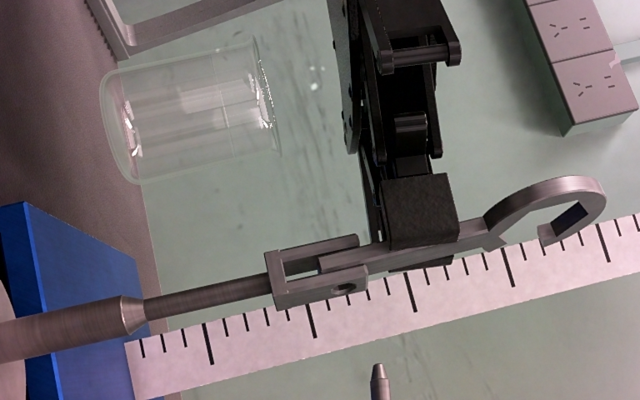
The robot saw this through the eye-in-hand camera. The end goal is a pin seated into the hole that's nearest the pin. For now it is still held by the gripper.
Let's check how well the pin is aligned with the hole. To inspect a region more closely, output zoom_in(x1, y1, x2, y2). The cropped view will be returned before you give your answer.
zoom_in(250, 190, 460, 400)
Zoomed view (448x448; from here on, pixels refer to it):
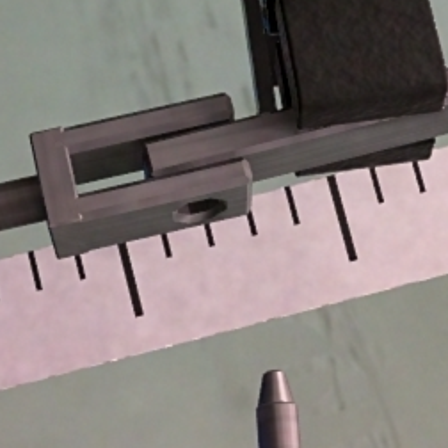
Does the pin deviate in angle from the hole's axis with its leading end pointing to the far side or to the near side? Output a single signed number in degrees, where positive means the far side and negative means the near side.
-1
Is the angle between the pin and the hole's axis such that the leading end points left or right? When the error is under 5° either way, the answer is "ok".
Right
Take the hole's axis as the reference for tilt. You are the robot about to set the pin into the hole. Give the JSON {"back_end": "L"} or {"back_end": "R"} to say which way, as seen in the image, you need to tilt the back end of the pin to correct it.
{"back_end": "R"}
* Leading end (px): (273, 372)
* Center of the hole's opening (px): (199, 210)
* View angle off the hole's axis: 69°
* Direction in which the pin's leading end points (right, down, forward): [-0.04, -0.89, 0.46]
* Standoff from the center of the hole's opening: 22.3 mm
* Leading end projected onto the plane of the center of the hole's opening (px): (228, 202)
